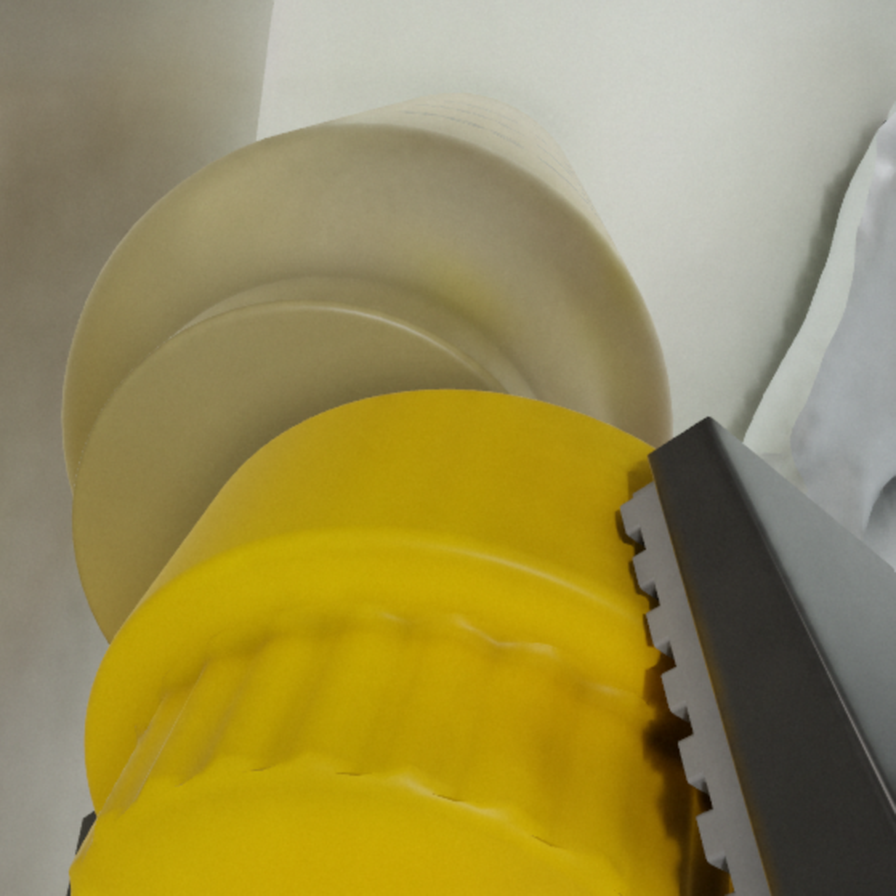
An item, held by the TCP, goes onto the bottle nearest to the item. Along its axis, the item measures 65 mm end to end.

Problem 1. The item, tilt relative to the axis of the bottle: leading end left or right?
right

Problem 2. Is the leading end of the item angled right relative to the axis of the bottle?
yes

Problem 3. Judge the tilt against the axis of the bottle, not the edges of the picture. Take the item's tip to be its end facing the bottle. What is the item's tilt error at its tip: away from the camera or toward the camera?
The tip is off by 13° toward the camera.

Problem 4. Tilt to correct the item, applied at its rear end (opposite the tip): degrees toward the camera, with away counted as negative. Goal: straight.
13°

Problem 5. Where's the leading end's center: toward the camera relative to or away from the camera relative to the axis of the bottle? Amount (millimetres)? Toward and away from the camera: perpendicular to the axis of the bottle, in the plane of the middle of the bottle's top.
away, 0.5 mm

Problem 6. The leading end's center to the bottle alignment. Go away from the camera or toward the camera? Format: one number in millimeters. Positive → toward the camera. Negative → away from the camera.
+0.5

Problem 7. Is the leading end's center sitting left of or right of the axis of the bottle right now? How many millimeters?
right, 17.2 mm

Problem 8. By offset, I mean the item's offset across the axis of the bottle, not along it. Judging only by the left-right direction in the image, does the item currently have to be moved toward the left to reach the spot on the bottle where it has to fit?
Yes

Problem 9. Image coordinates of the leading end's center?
(479, 664)

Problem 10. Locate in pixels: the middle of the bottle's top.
(313, 550)

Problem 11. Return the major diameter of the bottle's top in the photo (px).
508 px

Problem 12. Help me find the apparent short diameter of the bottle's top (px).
463 px

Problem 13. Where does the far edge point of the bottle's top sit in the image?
(268, 765)

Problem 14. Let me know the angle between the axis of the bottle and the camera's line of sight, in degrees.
26°

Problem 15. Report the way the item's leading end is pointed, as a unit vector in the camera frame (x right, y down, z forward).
[0.26, -0.44, 0.86]

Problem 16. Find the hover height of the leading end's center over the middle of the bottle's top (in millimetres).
13.3 mm

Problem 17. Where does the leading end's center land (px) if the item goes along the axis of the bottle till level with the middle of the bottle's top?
(483, 596)

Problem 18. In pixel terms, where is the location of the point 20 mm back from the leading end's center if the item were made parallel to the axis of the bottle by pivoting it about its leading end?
(470, 808)
